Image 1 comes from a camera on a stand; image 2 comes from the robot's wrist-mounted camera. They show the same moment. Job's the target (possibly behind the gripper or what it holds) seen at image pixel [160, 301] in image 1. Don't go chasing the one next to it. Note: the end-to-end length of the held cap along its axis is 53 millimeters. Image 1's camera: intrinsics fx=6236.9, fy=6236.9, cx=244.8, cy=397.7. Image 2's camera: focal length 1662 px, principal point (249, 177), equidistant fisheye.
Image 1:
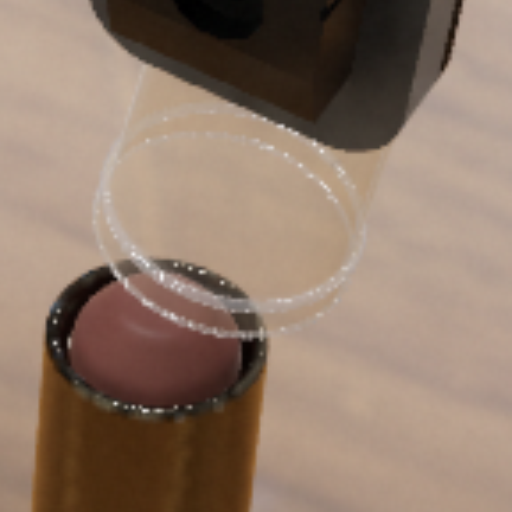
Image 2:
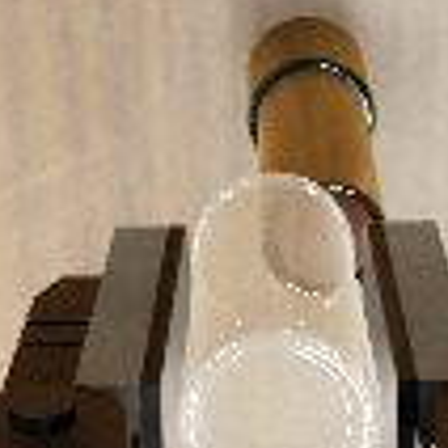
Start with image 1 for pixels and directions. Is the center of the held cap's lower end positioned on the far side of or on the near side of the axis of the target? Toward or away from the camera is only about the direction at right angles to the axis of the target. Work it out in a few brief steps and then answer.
Image 1: leading end at (224, 235), target at (160, 301)
Image 2: leading end at (273, 249), target at (326, 252)
Let g be the gap along the axis, d the offset away from image 1's camera, and s the offset to the right in image 1
s ≈ 3.7 mm
In image 1 it looks 4.8 mm out along the axis: 0.71 g + 0.7 d = 4.8
In image 2 it looks -6.0 mm across the axis (right is positive): -0.95 d - 0.3 s = -6.0
Solving: g = 1.7 mm, d = 5.1 mm
So: Far side
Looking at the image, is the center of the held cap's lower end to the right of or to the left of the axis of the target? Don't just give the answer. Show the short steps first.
Leading end at (224, 235), target at (160, 301)
Gap along the axis ≈ 1.8 mm
Pushed straight on, it lands at (222, 254)
Its miss has a component of 56.1 px right
Scale that way ≈ 14.98 px/mm
Offset = 56.1 / 14.98 = 3.7 mm
So: Right
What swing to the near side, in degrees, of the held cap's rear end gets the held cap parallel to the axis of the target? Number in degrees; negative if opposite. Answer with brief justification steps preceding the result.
Leading end at (224, 235)
10 mm back along its center line: (257, 136)
If it were straight, that would be at (235, 126)
The difference has a component of 6.2 px to the near side
At about 10.43 px/mm, that's 6.2 / 10.43 = 0.6 mm
Its rear end leans asin(0.6 / 10) = 3° that way, so its leading end points to the far side
So: -3
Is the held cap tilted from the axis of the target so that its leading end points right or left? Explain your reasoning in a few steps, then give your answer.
Leading end at (224, 235)
10 mm back along its center line: (257, 136)
If it were straight, that would be at (235, 126)
The difference has a component of 23.0 px right
At about 15.23 px/mm, that's 23.0 / 15.23 = 1.5 mm
Its rear end leans asin(1.5 / 10) = 9° that way, so its leading end points left
So: Left
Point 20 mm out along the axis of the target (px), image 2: (335, 336)
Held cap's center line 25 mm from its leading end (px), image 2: (276, 319)
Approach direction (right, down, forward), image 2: [-0.01, -0.39, 0.92]
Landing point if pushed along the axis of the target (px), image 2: (272, 242)
